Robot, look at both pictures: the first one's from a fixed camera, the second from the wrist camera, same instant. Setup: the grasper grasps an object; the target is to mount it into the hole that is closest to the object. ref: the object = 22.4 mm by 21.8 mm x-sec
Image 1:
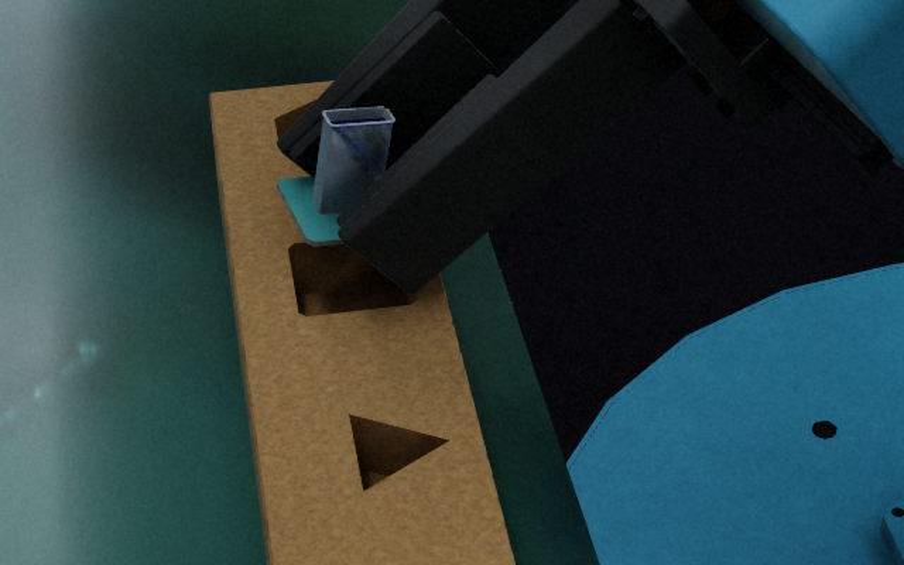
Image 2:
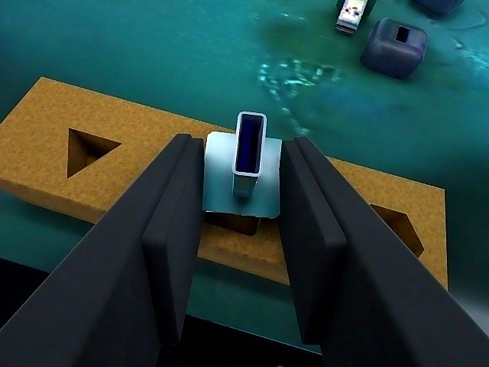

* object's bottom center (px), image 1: (344, 215)
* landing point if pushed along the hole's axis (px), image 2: (240, 193)
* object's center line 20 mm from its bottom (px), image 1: (356, 130)
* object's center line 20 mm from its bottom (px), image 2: (247, 148)
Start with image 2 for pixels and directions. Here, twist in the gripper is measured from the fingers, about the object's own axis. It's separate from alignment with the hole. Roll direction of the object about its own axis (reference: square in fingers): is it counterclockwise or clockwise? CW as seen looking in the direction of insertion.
clockwise
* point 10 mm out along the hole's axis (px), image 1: (349, 234)
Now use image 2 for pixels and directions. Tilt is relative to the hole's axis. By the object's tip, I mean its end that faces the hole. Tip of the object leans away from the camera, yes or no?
Yes
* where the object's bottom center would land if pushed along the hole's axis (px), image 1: (346, 263)
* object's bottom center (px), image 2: (242, 175)
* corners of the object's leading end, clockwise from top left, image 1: (274, 189), (378, 181), (415, 242), (307, 252)
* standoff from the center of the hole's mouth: 12.3 mm
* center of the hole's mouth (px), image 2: (230, 192)
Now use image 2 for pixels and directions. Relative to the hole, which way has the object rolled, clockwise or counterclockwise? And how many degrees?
counterclockwise, 11.3°
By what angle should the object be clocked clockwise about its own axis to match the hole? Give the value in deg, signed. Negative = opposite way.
11.3
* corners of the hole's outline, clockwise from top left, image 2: (208, 152), (274, 170), (255, 237), (182, 215)
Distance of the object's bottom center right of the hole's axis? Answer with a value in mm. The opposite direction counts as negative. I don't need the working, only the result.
3.3
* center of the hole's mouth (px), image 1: (351, 273)
